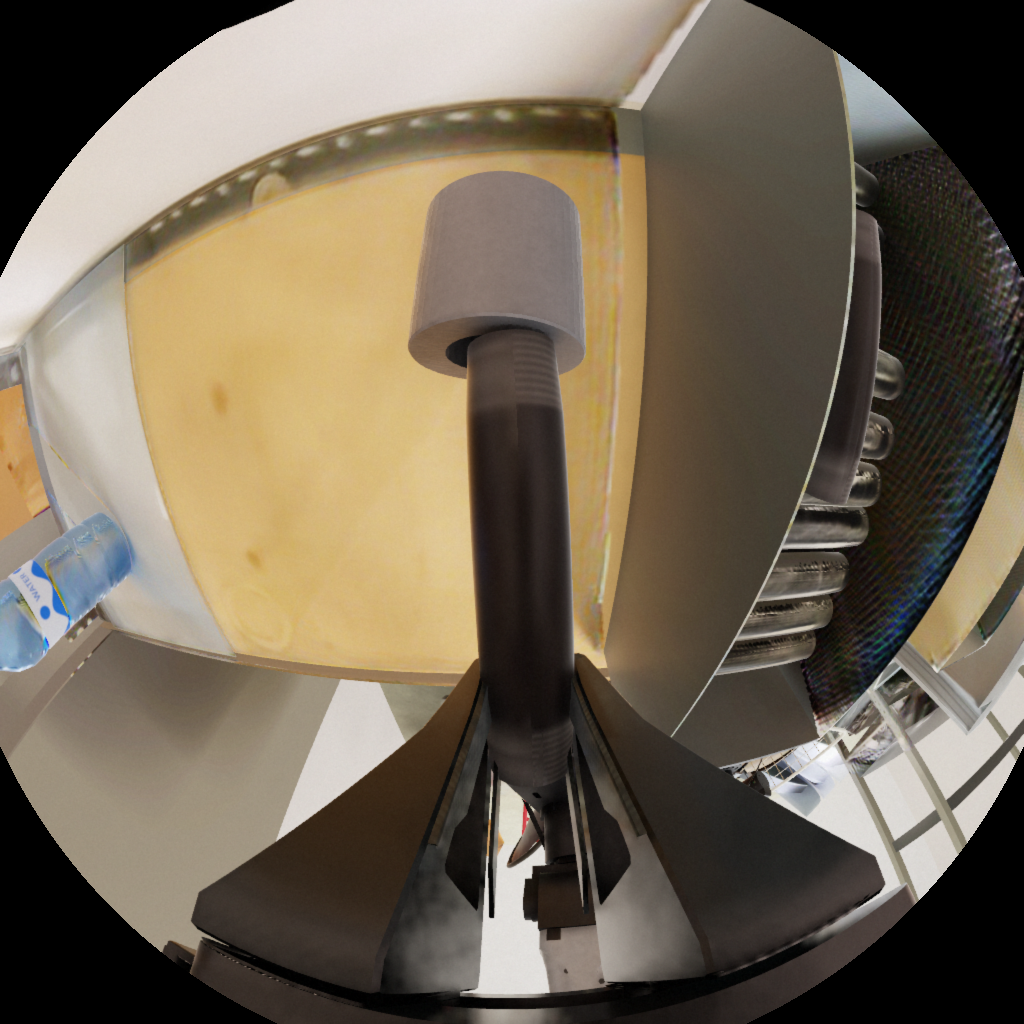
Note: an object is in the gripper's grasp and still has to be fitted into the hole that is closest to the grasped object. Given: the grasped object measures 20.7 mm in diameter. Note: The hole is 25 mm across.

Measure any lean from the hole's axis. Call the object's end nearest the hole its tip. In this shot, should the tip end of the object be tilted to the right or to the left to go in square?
It should be tilted to the right.

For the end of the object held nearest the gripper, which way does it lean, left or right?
right

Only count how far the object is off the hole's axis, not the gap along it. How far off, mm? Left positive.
-3.3 mm

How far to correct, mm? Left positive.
3.3 mm

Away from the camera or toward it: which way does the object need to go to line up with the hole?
away

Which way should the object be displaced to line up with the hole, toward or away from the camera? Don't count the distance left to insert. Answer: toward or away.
away

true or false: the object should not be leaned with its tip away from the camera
true

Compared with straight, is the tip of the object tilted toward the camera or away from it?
The tip is tilted 2° away from the camera.

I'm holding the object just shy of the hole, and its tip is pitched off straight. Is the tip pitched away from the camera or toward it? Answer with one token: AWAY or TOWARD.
AWAY
